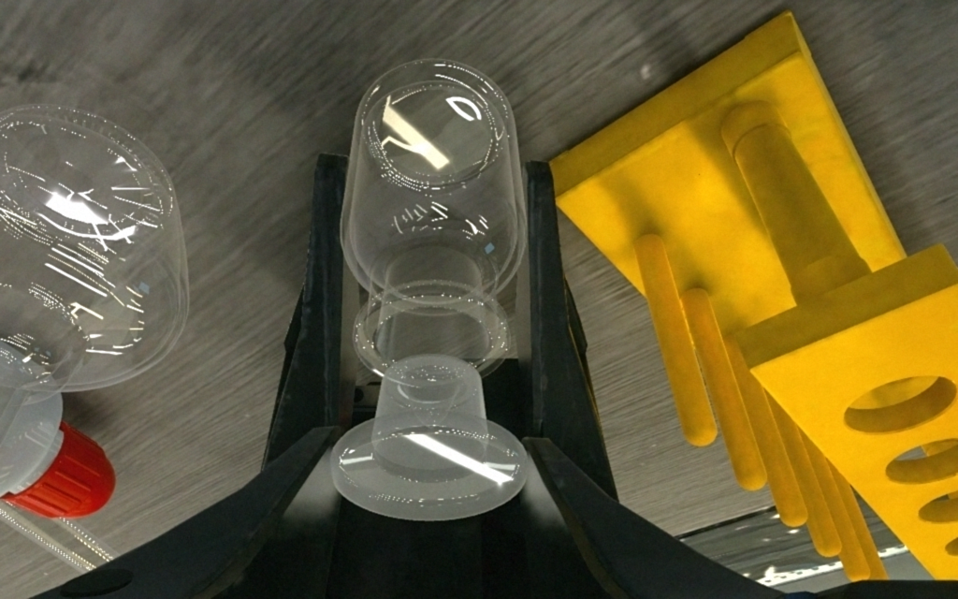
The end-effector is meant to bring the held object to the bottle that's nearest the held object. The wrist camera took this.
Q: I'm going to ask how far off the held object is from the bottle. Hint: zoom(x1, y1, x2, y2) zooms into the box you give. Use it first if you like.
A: zoom(230, 250, 510, 530)
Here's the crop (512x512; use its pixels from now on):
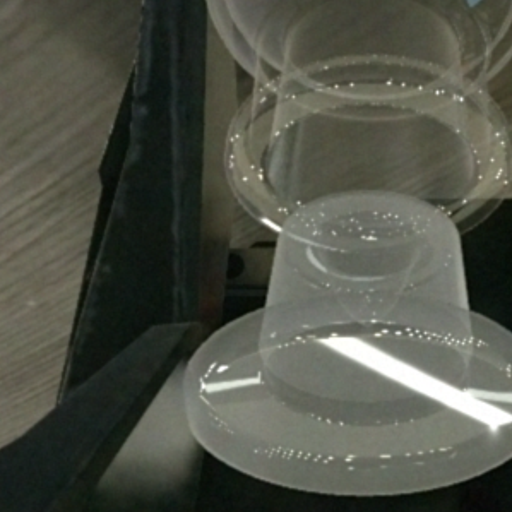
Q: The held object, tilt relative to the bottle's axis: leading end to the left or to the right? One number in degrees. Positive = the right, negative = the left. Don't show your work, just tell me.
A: 1
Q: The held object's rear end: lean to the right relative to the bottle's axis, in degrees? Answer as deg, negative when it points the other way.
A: -1
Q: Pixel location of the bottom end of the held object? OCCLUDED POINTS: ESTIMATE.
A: (369, 245)
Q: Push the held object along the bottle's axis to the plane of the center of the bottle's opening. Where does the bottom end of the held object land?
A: (369, 218)
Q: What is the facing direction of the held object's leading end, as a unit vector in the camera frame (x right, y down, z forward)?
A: [-0.02, -0.74, 0.67]
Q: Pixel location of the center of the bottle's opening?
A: (370, 175)
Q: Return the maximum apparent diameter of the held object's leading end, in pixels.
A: 184
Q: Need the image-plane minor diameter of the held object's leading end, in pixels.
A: 106
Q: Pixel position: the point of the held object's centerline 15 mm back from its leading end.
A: (366, 358)
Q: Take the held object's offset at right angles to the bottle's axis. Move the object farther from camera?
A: No
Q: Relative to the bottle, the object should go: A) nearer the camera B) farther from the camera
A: A
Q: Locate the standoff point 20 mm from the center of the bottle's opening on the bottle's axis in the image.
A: (367, 327)
